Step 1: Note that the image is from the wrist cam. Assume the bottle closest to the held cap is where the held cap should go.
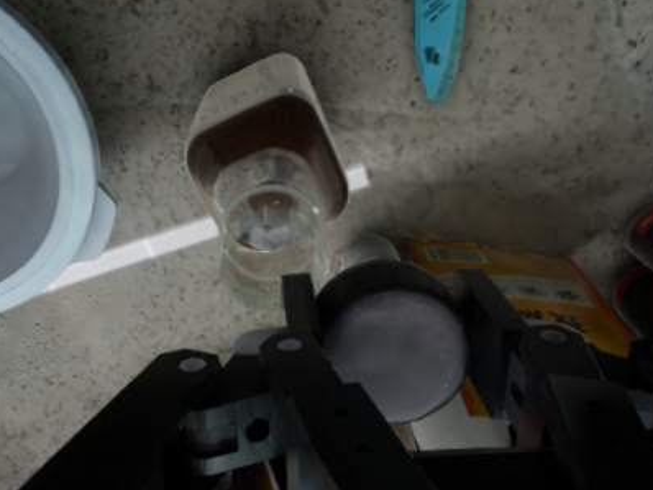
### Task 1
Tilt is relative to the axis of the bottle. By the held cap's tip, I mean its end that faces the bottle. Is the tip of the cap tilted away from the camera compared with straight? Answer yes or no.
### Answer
yes

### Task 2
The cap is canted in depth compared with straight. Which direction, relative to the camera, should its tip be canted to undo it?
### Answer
Toward the camera

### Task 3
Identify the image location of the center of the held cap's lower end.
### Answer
[381, 328]

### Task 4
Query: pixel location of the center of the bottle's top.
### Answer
[272, 269]

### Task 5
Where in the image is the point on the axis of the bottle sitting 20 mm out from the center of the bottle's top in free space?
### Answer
[273, 299]

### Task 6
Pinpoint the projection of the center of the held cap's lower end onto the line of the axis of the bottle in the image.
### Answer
[274, 342]

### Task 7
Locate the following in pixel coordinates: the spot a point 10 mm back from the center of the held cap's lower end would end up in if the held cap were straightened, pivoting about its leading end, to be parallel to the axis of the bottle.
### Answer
[387, 349]

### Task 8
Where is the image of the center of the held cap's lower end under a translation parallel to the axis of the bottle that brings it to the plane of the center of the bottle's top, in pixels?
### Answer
[358, 258]
